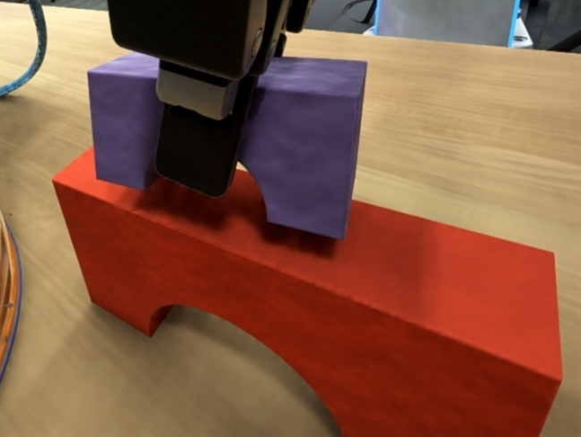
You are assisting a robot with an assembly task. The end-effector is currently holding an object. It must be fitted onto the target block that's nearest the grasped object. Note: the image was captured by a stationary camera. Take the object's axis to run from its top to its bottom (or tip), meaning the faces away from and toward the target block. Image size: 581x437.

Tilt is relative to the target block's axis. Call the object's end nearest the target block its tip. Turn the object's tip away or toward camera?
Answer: away

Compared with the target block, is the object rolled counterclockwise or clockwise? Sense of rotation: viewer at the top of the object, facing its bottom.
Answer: counterclockwise

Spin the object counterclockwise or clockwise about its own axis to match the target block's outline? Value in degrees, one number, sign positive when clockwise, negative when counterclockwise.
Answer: 9

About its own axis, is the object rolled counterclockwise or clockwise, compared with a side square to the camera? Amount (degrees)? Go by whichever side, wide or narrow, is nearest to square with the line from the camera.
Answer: 18° clockwise

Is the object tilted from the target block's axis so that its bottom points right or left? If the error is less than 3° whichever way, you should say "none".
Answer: left

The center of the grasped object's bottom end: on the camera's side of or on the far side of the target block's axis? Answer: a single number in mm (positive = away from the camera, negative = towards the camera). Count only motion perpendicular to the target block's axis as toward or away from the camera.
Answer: 2

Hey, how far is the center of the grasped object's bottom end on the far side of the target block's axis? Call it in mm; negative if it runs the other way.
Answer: 2

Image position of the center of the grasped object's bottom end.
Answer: (221, 178)

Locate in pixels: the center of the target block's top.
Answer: (240, 206)

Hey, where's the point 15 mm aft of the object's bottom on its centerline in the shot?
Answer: (221, 135)

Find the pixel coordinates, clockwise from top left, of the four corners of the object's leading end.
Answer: (95, 180), (146, 139), (355, 176), (344, 241)

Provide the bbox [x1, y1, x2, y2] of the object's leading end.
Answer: [95, 139, 355, 241]

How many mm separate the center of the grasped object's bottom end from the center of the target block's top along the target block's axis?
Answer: 10 mm

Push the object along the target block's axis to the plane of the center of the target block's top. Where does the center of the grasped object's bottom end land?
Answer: (224, 203)

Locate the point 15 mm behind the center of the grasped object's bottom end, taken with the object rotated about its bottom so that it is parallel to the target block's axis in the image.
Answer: (217, 139)

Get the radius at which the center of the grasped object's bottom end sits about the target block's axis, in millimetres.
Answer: 5
